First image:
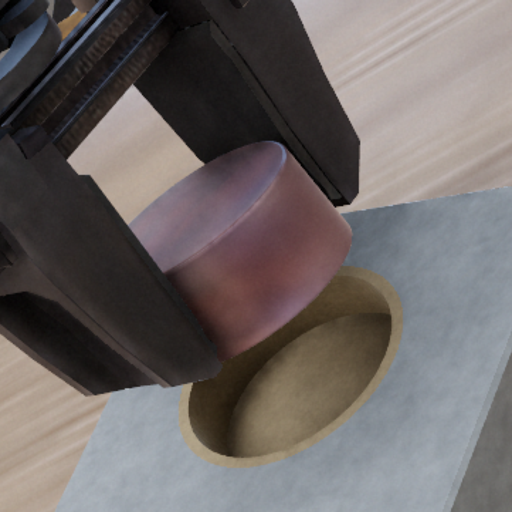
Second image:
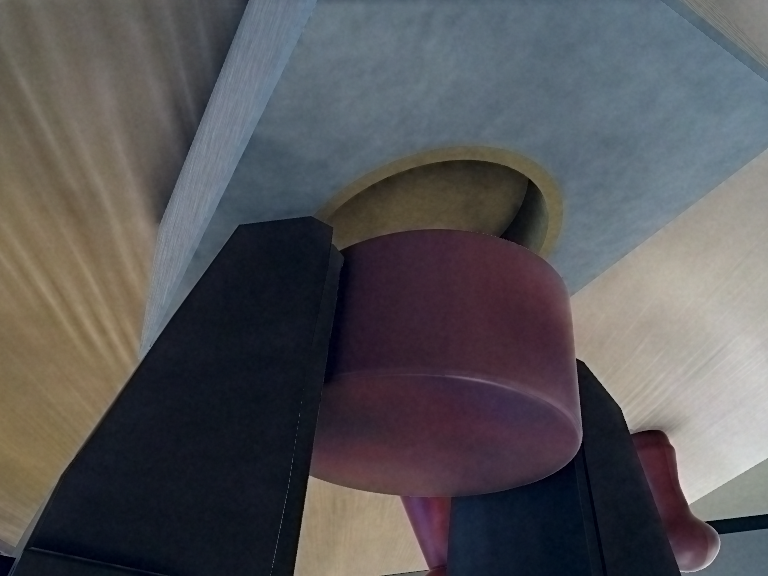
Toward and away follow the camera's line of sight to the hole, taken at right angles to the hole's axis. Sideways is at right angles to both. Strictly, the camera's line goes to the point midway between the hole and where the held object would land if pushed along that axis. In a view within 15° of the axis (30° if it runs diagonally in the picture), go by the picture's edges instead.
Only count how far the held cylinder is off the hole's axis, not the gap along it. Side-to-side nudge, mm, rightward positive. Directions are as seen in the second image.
1.6 mm
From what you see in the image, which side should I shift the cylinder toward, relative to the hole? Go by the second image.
The right
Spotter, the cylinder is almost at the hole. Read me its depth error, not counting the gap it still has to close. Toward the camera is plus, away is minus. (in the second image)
+4.3 mm
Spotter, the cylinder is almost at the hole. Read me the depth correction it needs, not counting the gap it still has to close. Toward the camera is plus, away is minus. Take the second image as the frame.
-4.3 mm
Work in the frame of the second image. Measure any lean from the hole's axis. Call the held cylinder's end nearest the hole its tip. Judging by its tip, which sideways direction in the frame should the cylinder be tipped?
Left
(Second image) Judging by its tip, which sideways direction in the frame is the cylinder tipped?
Right
